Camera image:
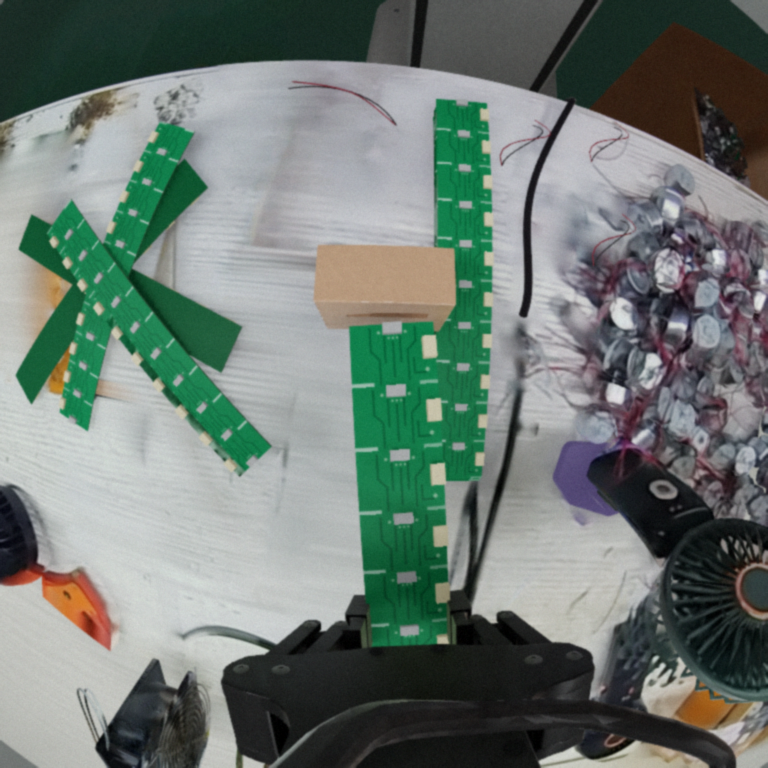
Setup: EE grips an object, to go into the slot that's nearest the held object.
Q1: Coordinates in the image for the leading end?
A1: (391, 323)
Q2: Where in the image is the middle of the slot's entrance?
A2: (386, 314)
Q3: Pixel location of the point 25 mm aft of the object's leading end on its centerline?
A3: (395, 391)
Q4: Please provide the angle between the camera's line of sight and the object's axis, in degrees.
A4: 74°
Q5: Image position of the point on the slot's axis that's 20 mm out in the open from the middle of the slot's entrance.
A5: (385, 362)
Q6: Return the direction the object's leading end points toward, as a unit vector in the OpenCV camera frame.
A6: [-0.06, -0.99, 0.12]
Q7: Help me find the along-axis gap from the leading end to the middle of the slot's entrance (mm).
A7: 8.6 mm
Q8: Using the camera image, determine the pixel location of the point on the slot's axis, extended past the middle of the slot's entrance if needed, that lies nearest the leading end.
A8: (386, 335)
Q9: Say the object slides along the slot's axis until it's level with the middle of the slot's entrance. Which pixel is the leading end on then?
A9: (391, 300)
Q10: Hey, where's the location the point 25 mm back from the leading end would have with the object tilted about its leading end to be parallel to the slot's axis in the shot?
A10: (389, 392)
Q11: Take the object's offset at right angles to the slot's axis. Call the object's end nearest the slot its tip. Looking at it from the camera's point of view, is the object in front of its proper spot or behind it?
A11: front
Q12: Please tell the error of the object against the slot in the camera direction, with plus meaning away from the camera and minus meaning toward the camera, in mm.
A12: -18.9 mm
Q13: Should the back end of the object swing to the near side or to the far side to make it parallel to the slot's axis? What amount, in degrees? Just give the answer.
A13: 0°
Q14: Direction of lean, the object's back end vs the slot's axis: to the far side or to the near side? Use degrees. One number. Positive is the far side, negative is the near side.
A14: 0
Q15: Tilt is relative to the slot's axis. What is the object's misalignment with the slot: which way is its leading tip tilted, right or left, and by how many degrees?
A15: Left, 5 degrees
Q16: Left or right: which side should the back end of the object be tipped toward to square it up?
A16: Left
